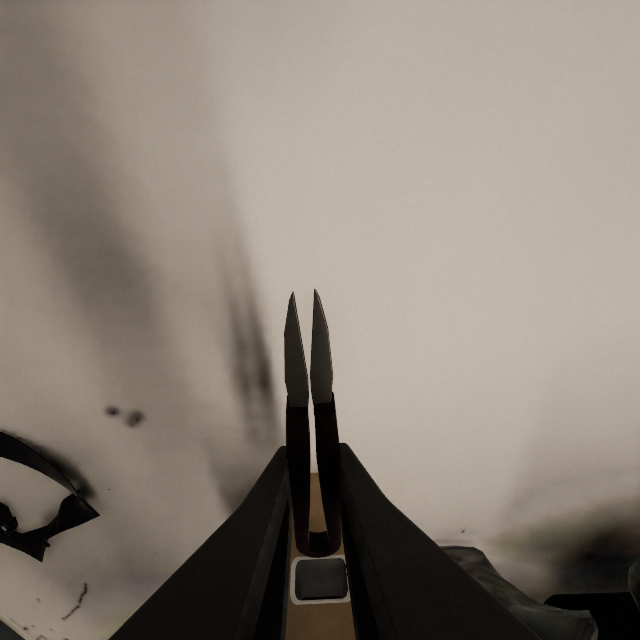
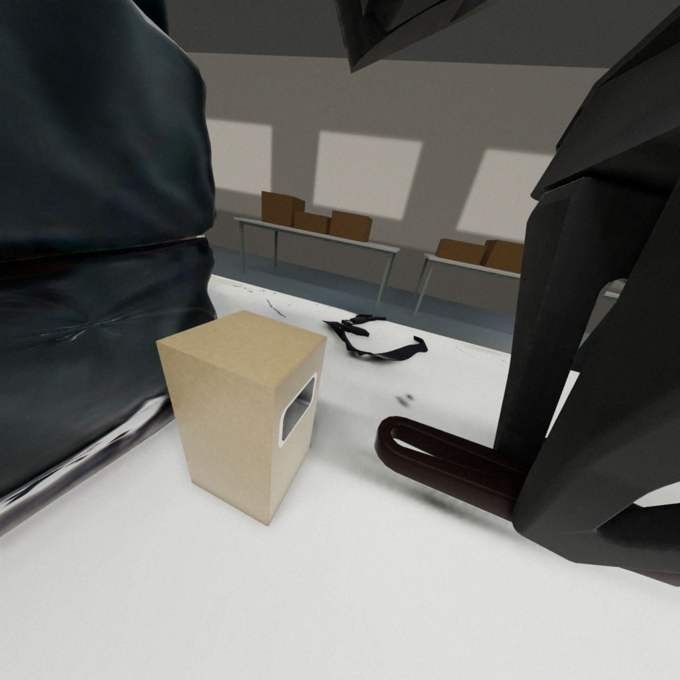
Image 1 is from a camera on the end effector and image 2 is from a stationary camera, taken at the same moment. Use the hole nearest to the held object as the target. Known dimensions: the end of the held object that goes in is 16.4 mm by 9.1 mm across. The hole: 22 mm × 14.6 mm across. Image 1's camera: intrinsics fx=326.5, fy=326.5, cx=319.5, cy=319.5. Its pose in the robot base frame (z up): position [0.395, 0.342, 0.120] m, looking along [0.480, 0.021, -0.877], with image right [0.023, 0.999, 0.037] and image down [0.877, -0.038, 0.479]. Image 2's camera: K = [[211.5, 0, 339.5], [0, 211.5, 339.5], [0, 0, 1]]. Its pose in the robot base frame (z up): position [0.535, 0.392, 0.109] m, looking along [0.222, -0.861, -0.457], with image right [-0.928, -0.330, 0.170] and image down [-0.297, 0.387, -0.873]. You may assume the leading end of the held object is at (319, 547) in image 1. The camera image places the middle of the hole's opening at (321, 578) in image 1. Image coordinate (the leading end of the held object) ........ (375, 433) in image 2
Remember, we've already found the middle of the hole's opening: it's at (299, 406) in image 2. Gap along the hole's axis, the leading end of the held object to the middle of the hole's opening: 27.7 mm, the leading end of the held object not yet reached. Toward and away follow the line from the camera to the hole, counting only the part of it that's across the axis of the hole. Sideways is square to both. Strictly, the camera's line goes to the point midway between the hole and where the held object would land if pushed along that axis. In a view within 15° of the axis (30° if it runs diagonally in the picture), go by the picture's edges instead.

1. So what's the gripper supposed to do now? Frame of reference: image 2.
It's lined up and straight, so guide it straight in.
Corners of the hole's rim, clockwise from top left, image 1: (295, 560), (345, 557), (348, 598), (294, 600)
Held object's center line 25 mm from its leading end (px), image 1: (316, 509)
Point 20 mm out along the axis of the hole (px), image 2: (352, 428)
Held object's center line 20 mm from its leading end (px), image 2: (439, 458)
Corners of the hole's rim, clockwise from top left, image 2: (315, 374), (311, 402), (281, 444), (283, 412)
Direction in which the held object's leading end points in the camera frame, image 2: [-0.93, -0.28, 0.22]
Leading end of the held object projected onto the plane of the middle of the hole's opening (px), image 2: (300, 402)
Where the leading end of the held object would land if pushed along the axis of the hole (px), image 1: (320, 583)
